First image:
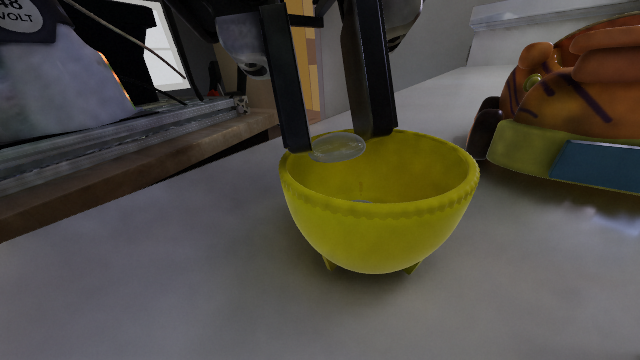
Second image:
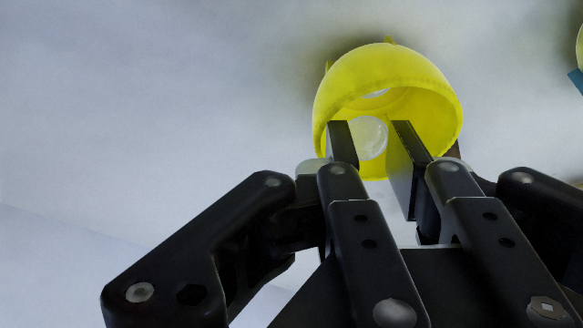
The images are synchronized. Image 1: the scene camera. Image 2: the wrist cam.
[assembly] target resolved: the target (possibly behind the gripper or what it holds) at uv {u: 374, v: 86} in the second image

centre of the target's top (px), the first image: (360, 207)
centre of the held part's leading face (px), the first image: (337, 156)
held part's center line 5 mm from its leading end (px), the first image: (335, 141)
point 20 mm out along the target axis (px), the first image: (361, 162)
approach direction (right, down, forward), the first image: [0.07, 0.86, 0.50]
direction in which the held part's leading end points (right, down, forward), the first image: [0.15, 0.93, 0.33]
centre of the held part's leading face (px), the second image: (363, 134)
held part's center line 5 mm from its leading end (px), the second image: (364, 142)
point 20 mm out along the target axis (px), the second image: (384, 121)
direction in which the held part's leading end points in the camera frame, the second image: [-0.02, -0.65, 0.76]
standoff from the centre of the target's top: 24 mm
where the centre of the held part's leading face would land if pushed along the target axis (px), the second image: (352, 92)
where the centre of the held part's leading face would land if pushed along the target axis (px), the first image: (338, 213)
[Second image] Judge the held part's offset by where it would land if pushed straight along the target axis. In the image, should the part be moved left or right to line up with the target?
Right
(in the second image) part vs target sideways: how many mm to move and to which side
9 mm, right
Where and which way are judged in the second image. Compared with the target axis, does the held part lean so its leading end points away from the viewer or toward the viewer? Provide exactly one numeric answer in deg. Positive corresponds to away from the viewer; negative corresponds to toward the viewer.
12
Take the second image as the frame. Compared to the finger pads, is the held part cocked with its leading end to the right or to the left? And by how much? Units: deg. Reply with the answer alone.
0°
